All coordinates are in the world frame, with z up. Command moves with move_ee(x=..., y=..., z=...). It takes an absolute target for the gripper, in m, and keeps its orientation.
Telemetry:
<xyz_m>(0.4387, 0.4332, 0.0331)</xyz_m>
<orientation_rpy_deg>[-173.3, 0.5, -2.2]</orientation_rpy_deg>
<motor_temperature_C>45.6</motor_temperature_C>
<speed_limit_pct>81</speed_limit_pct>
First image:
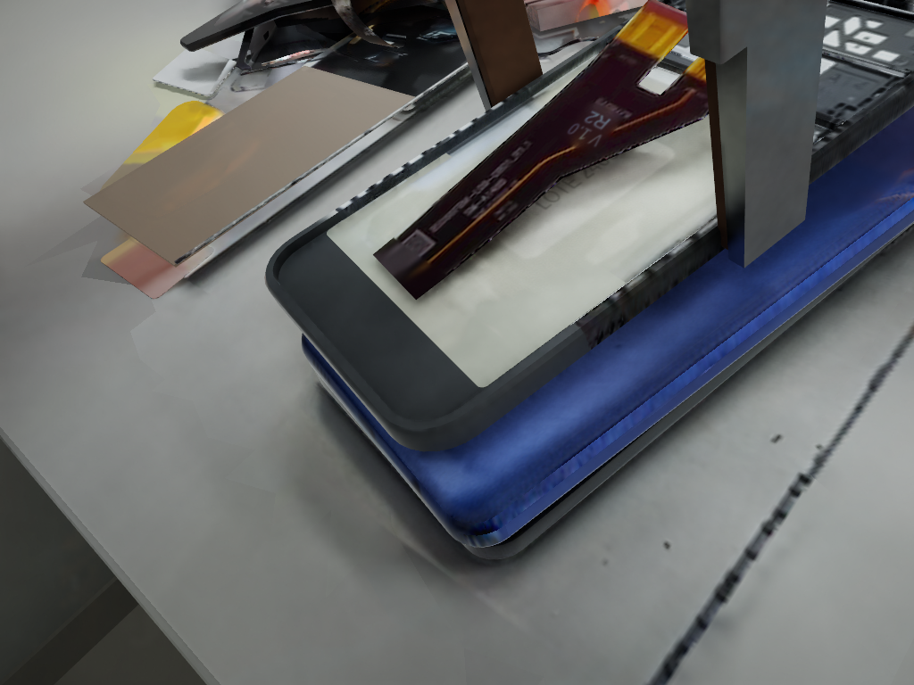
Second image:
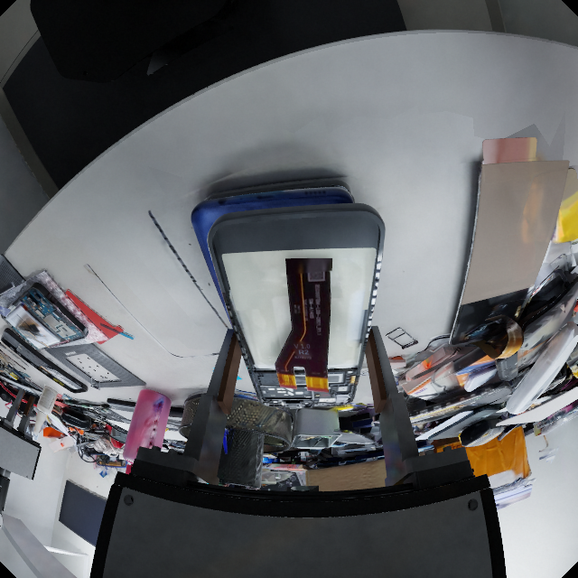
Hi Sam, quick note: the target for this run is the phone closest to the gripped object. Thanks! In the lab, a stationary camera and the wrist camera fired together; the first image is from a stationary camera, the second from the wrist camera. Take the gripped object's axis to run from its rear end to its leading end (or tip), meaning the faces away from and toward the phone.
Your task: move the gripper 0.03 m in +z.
move_ee(x=0.4387, y=0.4332, z=0.0631)

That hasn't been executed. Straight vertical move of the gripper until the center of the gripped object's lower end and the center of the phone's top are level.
move_ee(x=0.4387, y=0.4332, z=0.0213)
